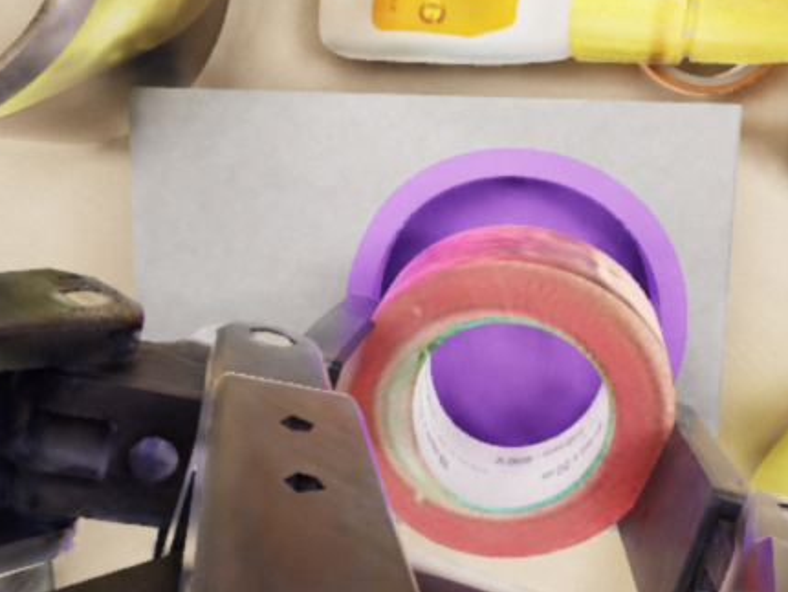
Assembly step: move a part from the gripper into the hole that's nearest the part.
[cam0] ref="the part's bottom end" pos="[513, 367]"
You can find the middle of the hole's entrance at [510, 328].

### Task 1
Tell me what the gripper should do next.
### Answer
Swing the part's back end 4° to the right and 11° toward the top of the picture, pivoting on its leading end. Move the part 4.2 mm toward the top of the picture. Then push it straight in.
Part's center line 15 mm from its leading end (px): [507, 413]
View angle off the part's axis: 28°
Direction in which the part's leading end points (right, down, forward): [0.08, -0.32, 0.94]
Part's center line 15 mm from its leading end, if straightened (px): [513, 396]
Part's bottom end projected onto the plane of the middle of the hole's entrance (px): [513, 350]
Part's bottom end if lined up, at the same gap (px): [510, 344]
